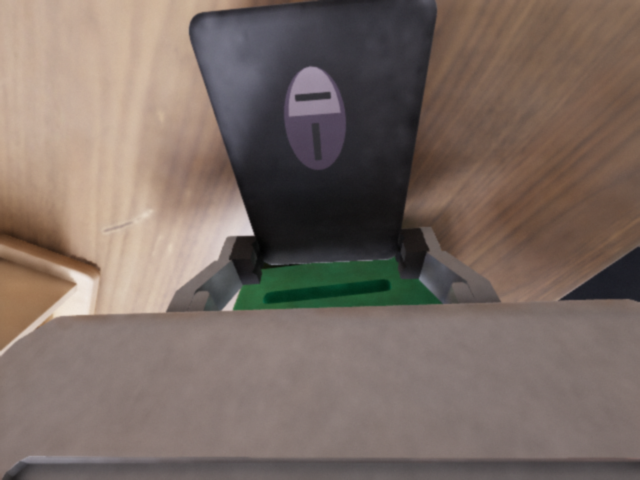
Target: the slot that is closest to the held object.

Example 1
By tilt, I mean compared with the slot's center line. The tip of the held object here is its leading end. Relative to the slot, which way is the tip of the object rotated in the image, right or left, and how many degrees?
Left, 3 degrees
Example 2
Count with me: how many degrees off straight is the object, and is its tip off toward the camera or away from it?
12 degrees, away from the camera.
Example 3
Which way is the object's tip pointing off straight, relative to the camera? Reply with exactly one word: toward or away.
away
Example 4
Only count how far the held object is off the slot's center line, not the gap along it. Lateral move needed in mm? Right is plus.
-4.9 mm
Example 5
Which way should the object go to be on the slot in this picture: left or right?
left
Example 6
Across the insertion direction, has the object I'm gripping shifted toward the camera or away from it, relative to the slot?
It has shifted toward the camera.
